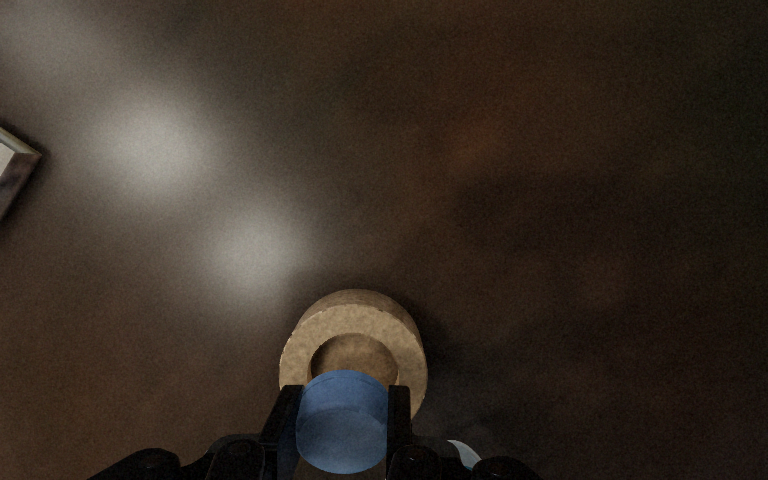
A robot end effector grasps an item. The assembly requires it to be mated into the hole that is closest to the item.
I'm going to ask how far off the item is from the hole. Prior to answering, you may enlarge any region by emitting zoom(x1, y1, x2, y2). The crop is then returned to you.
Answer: zoom(210, 250, 400, 440)
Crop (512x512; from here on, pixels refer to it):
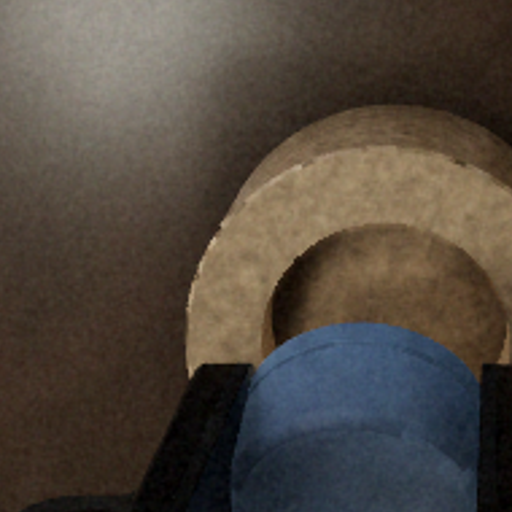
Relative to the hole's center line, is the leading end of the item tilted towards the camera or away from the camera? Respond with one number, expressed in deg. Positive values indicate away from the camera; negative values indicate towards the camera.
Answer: -17
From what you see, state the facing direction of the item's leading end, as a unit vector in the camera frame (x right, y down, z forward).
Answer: [0.02, -0.42, 0.91]
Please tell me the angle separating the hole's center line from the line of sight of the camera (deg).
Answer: 24°
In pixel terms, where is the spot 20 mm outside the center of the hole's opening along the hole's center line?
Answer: (376, 407)
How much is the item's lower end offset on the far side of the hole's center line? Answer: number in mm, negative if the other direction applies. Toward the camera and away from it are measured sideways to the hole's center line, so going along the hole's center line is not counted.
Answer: -2
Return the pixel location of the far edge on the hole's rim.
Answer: (368, 458)
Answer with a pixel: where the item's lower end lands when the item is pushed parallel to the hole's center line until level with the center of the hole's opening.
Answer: (380, 329)
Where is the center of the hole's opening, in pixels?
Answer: (385, 343)
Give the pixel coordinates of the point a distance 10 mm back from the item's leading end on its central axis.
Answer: (359, 478)
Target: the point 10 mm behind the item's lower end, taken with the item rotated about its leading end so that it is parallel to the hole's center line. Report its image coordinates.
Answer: (360, 457)
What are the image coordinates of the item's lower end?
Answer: (366, 416)
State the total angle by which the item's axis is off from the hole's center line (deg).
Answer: 17°
